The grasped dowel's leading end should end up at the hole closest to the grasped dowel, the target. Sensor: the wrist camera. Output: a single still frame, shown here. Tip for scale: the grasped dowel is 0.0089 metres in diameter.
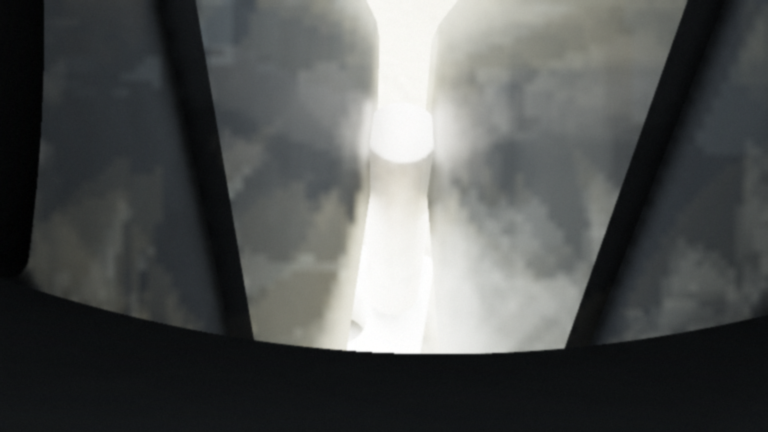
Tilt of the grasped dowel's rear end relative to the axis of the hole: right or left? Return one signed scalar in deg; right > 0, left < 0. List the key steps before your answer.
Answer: Lower end at [392, 291]
30 mm back along its center line: [397, 204]
If it were straight, that would be at [398, 207]
The difference has a component of 0.5 px left
At about 7.23 px/mm, that's 0.5 / 7.23 = 0.1 mm
Its rear end leans asin(0.1 / 30) = 0° that way
So: 0
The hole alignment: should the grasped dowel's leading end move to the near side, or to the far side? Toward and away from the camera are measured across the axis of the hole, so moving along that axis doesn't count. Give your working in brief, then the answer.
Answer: Lower end at [392, 291], hole at [338, 314]
Gap along the axis ≈ 3.6 mm
Pushed straight in, it lands at [392, 299]
Its miss has a component of 14.9 px to the far side
Scale that way ≈ 5.38 px/mm
Offset = 14.9 / 5.38 = 2.8 mm
So: near side
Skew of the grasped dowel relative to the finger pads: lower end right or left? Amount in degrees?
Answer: 0 degrees
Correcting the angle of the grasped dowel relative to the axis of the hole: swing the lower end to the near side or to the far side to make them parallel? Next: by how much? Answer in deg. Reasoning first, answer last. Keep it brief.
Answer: Lower end at [392, 291]
30 mm back along its center line: [397, 204]
If it were straight, that would be at [398, 207]
The difference has a component of 2.3 px to the far side
At about 6.35 px/mm, that's 2.3 / 6.35 = 0.4 mm
Its rear end leans asin(0.4 / 30) = 1° that way, so its lower end points to the near side
So: far side, 1 degree
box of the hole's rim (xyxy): [308, 287, 368, 343]
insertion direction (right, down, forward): [-0.02, 0.47, 0.88]
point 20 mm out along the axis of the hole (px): [334, 266]
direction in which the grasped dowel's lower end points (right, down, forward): [-0.01, 0.48, 0.88]
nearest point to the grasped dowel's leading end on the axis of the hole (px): [337, 307]
